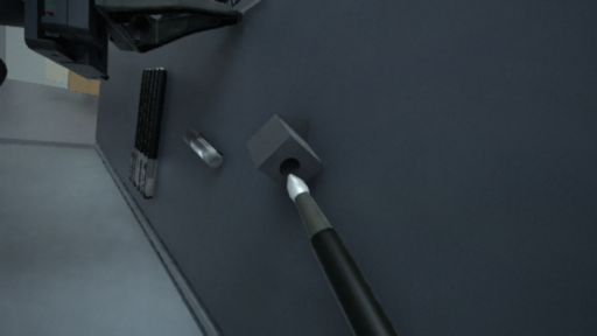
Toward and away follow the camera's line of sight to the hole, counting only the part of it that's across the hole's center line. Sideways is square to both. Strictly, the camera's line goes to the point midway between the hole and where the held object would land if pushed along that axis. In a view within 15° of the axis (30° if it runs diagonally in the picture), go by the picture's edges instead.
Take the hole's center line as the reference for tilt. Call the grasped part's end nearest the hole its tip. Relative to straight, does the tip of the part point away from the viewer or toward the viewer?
toward
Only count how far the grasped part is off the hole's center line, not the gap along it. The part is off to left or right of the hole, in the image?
Left
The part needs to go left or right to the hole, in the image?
Right
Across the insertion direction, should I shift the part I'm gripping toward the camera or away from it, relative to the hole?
I should shift it toward the camera.
